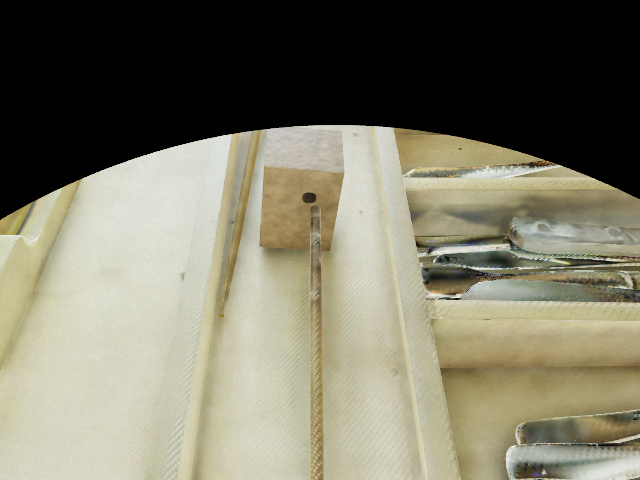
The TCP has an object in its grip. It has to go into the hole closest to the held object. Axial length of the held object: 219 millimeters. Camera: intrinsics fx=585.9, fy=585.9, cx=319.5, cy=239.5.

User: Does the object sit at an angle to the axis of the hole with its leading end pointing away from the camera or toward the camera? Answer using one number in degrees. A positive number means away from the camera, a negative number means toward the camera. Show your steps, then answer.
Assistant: Leading end at (315, 208)
50 mm back along its center line: (315, 283)
If it were straight, that would be at (316, 284)
The difference has a component of 1.0 px toward the camera
At about 1.5 px/mm, that's 1.0 / 1.5 = 0.7 mm
Its tail end leans asin(0.7 / 50) = 1° that way, so its leading end points away from the camera
=> 1
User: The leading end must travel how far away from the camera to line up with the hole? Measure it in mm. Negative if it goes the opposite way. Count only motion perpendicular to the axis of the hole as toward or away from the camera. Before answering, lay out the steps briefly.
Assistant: Leading end at (315, 208), hole at (309, 197)
Gap along the axis ≈ 7.0 mm
Pushed straight in, it lands at (315, 199)
Its miss has a component of 1.2 px away from the camera
Scale that way ≈ 1.5 px/mm
Offset = 1.2 / 1.5 = 0.8 mm
=> -0.8
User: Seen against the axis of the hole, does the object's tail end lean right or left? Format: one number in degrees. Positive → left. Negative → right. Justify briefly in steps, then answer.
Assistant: Leading end at (315, 208)
50 mm back along its center line: (315, 283)
If it were straight, that would be at (316, 284)
The difference has a component of 0.3 px left
At about 2.29 px/mm, that's 0.3 / 2.29 = 0.1 mm
Its tail end leans asin(0.1 / 50) = 0° that way
=> 0
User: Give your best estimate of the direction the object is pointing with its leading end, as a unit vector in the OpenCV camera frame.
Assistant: [-0.01, -0.69, 0.72]
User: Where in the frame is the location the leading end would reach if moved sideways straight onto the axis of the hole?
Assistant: (309, 207)
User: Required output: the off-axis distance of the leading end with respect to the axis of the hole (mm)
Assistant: 3.2
